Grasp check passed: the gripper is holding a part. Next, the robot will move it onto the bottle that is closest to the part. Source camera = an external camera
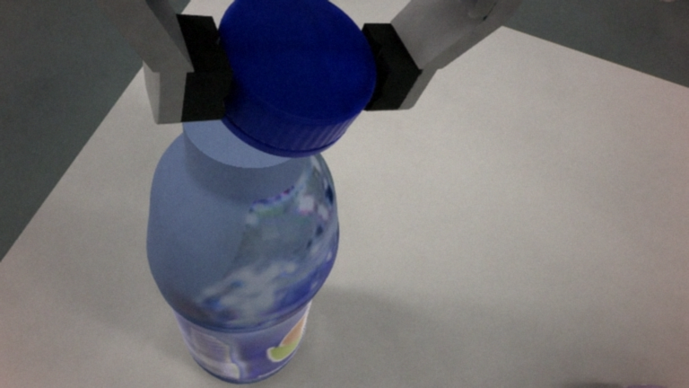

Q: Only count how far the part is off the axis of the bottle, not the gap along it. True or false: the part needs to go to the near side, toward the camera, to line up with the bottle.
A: True

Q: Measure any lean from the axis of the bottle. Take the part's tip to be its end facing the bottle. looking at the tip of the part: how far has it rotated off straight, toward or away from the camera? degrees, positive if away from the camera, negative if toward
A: +9°

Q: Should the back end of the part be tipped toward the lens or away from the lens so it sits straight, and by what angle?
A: Away from the lens, 9°

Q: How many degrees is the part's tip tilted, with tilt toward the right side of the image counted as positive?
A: -13°

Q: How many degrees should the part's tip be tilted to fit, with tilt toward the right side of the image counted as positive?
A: 13°

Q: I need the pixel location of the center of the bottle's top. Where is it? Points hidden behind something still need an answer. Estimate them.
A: [248, 116]

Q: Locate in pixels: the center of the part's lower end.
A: [281, 90]

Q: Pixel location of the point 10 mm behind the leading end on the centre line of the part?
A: [293, 68]

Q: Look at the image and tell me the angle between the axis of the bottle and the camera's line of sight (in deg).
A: 40

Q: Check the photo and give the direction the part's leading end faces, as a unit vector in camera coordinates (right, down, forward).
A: [-0.40, 0.35, 0.85]

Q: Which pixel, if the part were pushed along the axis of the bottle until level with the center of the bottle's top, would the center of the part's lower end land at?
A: [280, 103]
